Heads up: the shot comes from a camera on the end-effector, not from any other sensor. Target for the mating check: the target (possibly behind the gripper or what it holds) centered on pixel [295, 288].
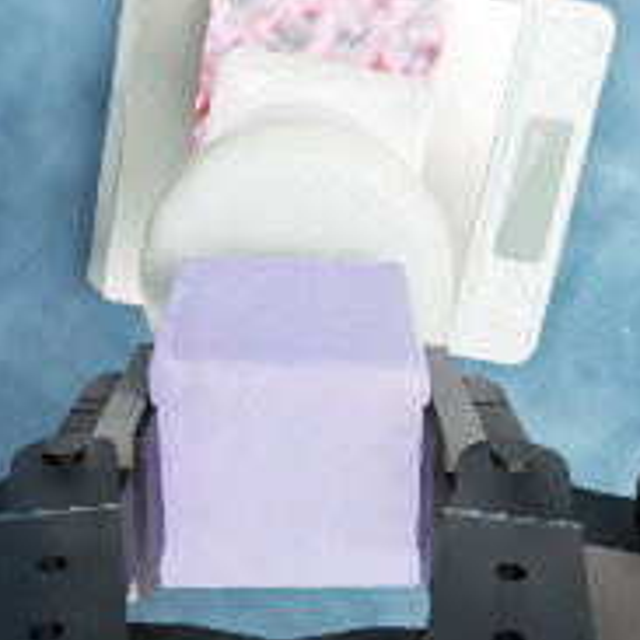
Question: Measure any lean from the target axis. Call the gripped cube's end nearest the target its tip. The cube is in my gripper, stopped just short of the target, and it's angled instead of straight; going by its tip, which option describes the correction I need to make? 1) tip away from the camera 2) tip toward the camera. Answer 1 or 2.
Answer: 1
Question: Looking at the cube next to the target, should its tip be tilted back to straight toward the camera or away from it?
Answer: Its tip should be tilted back away from the camera.
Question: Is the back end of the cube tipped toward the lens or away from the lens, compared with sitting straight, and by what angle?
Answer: Away from the lens, 6°
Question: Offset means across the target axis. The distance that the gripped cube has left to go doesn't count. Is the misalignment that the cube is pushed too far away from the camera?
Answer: Yes
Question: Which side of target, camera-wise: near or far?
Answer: Far.
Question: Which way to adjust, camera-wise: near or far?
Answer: Near.
